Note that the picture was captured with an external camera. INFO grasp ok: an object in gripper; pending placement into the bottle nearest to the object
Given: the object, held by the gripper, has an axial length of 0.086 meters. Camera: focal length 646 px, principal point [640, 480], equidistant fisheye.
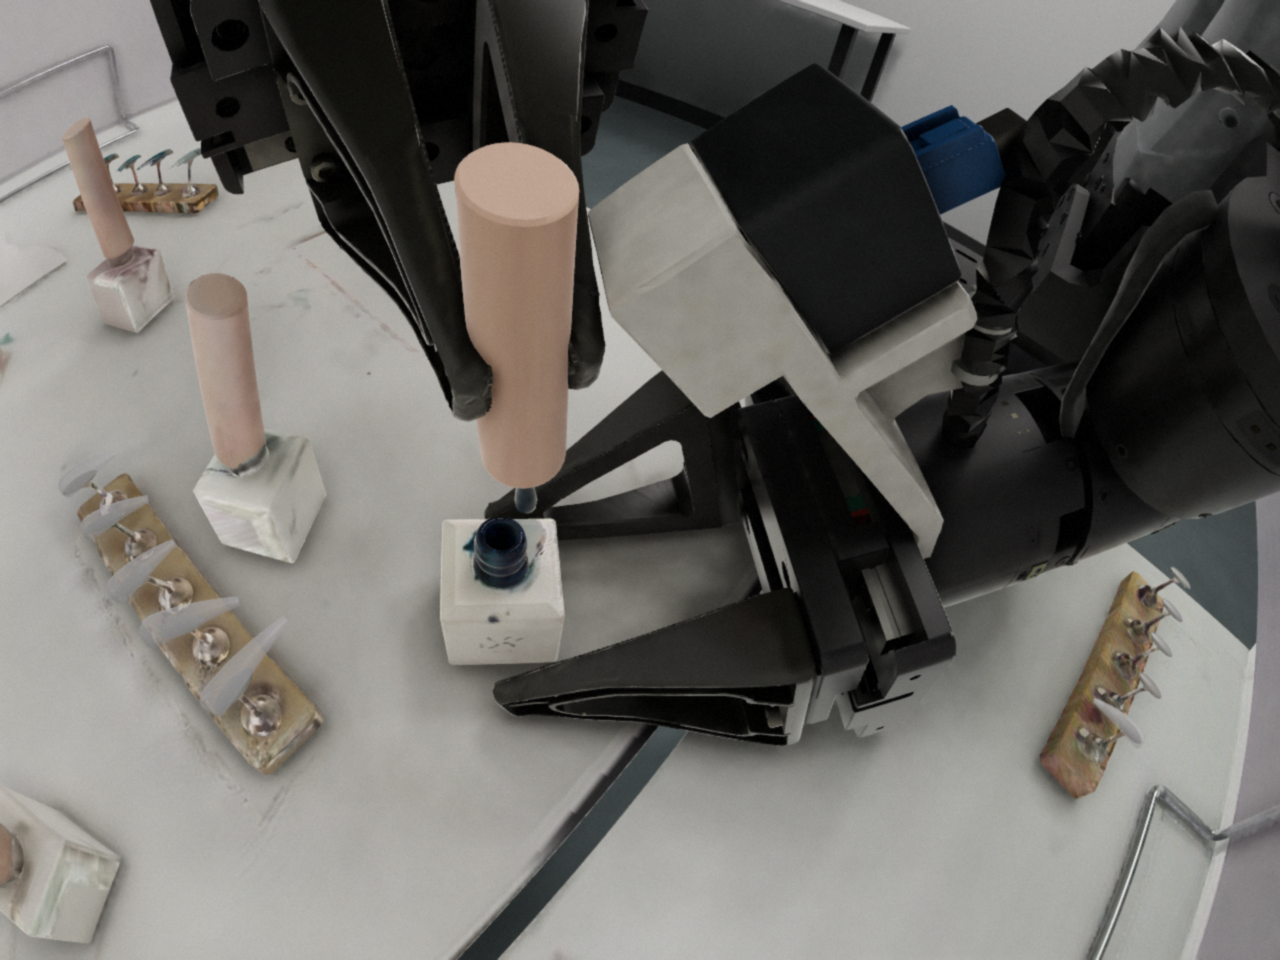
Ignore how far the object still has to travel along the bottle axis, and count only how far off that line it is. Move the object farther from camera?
No
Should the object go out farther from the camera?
No
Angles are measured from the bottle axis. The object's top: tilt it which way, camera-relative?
Away from the camera.
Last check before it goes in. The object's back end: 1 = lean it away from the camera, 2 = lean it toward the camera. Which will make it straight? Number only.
1
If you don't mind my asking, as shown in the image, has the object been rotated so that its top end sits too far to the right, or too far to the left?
Its top end sits 3.3° too far to the left.
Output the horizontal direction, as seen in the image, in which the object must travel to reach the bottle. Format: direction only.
left
